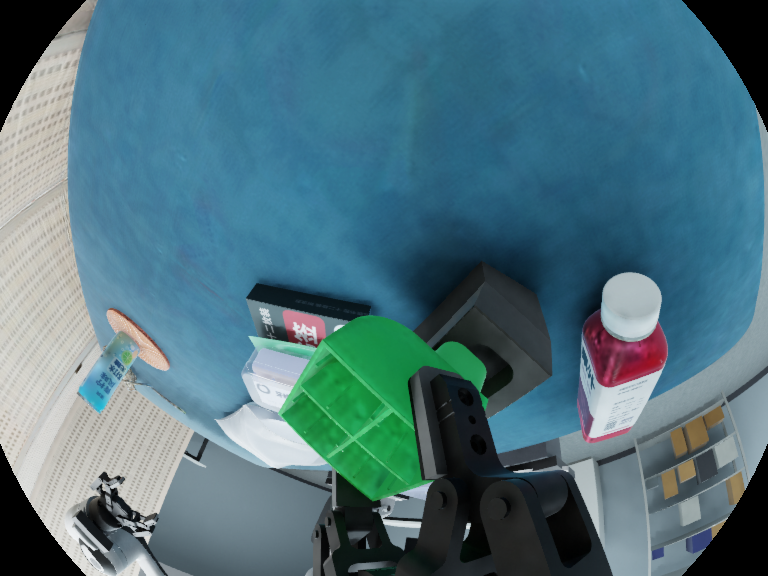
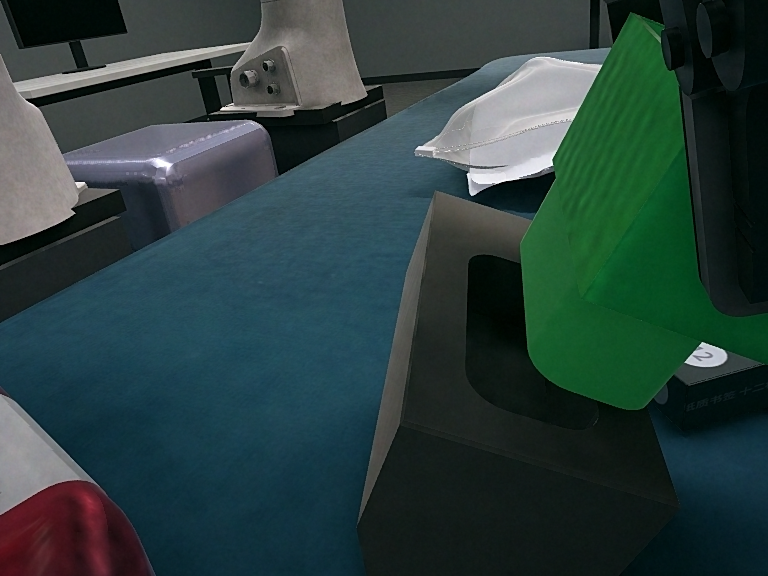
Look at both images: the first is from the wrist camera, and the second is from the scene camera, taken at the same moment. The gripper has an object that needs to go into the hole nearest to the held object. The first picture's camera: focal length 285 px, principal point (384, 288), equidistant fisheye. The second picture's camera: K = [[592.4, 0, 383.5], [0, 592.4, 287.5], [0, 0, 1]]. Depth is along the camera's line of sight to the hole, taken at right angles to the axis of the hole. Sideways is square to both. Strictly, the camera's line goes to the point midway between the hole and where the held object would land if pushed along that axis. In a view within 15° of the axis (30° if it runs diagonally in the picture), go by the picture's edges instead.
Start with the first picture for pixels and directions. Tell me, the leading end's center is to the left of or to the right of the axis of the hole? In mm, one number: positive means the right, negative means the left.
-12.8
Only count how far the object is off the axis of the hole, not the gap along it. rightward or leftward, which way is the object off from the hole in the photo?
leftward
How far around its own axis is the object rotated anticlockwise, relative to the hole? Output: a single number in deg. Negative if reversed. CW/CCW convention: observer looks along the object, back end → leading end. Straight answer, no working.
0
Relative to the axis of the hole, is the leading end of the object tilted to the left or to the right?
Right
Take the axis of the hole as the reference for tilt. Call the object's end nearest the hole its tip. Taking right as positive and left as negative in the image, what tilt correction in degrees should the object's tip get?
-2°
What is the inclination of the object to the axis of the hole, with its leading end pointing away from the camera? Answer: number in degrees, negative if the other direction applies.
3
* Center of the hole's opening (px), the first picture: (461, 387)
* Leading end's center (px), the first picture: (436, 385)
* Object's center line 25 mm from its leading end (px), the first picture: (418, 414)
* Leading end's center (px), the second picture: (576, 311)
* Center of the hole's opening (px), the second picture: (525, 327)
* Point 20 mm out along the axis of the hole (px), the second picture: (561, 258)
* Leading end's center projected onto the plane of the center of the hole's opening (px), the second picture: (567, 326)
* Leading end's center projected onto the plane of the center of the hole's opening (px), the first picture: (439, 380)
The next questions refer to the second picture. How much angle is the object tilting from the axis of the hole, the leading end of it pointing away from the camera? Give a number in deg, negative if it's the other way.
1
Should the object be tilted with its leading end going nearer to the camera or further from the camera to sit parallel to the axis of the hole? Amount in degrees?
1° nearer
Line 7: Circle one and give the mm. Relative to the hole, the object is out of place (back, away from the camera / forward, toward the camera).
Back, away from the camera, 9.6 mm
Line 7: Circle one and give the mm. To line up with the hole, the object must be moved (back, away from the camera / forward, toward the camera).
Forward, toward the camera, 9.6 mm
